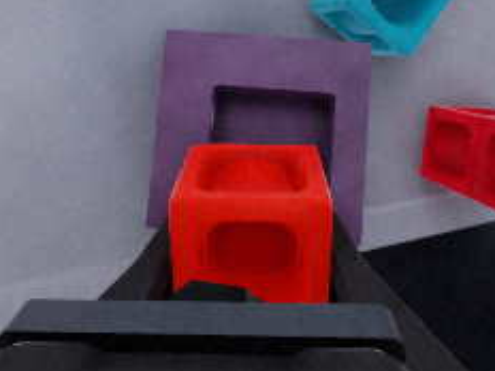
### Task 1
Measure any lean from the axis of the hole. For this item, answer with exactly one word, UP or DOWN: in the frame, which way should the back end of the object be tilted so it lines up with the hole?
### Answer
UP
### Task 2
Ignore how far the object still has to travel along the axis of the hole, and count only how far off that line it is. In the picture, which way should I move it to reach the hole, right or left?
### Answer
right
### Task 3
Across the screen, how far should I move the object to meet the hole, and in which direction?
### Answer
6.2 mm to the right
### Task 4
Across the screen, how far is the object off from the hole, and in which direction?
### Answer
6.2 mm to the left
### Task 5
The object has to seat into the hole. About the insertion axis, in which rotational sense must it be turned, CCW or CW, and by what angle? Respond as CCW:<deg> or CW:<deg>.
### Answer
CW:4
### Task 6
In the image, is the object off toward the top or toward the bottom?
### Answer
Bottom
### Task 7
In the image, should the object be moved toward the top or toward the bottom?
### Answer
Top
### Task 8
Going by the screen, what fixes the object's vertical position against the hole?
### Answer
Bring it higher
